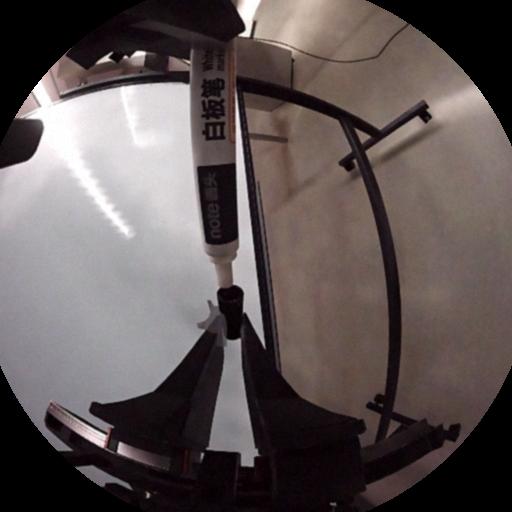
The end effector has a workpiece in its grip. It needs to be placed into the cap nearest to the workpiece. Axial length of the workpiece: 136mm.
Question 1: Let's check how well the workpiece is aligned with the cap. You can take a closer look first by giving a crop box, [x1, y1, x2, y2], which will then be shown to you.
[160, 220, 260, 320]
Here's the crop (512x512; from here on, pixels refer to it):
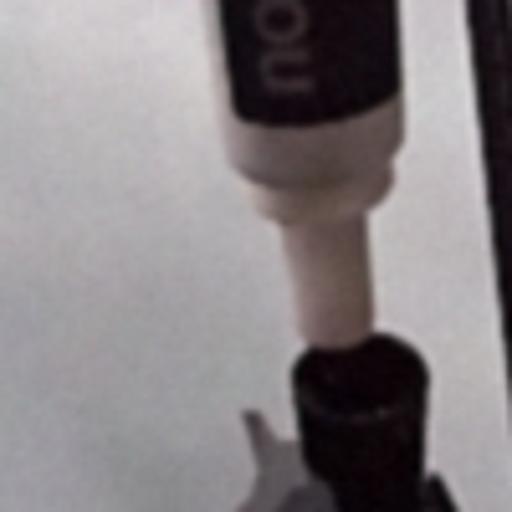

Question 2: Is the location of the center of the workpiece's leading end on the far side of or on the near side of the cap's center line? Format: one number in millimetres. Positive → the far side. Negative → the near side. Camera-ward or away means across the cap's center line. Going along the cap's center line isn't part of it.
-5

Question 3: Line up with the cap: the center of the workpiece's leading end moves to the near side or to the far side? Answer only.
Far side

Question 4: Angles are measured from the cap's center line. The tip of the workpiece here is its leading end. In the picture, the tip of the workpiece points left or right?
right
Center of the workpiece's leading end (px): (344, 384)
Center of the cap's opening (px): (359, 373)
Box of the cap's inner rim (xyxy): [302, 336, 416, 414]
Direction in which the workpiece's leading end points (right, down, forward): [0.00, 0.85, 0.53]
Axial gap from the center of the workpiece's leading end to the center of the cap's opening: 3 mm
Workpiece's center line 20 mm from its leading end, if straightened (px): (335, 209)
